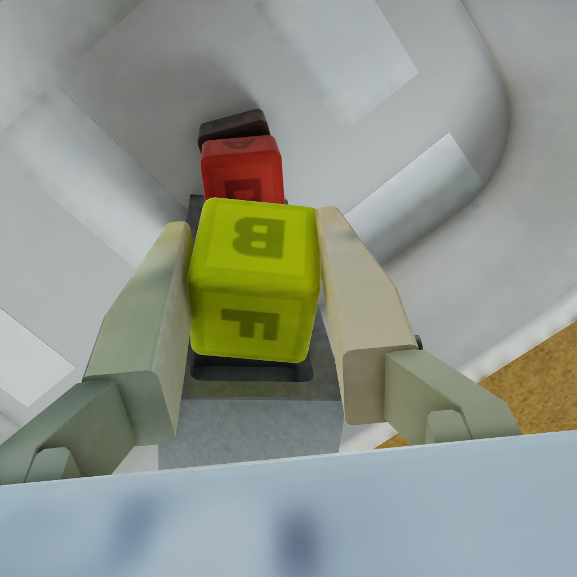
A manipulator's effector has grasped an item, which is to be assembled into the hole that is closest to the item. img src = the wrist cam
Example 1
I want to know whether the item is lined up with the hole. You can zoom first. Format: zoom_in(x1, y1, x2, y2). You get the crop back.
zoom_in(150, 140, 410, 400)
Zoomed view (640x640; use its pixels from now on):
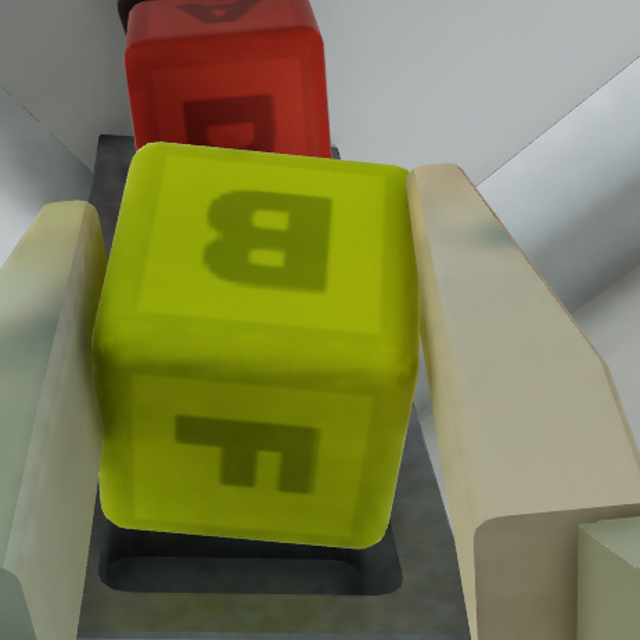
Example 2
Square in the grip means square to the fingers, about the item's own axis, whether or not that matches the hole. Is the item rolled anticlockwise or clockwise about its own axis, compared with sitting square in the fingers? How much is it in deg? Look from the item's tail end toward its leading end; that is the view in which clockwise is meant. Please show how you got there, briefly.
Across its leading end, its midline runs from [123, 427] to [382, 451]
Square in the fingers, that would run from [122, 438] to [381, 440]
So it's rolled about 6° clockwise
So: clockwise, 6°
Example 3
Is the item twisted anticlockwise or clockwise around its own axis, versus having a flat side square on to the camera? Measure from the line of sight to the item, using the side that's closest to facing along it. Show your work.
Across its leading end, its midline runs from [123, 427] to [382, 451]
Square to the camera, that would run from [123, 429] to [382, 448]
So it's rolled about 2° clockwise
So: clockwise
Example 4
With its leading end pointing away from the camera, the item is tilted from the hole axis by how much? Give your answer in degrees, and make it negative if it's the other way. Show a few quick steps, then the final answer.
If it were straight, the item would be seen about 60° from end-on
It's seen about 39° from end-on
Its tail end leans 60 - 39 = 21° nearer to the camera, so its leading end points further from the camera
So: 21
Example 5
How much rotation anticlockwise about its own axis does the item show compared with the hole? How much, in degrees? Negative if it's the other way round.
-6
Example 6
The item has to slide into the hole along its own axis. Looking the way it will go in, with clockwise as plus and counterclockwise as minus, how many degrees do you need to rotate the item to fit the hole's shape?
-6°
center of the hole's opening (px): [247, 508]
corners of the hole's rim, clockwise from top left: [110, 433], [371, 441], [407, 596], [96, 591]
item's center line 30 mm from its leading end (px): [265, 268]
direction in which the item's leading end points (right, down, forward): [-0.09, 0.67, 0.74]
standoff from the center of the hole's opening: 10.6 mm
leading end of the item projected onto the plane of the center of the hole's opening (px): [248, 509]
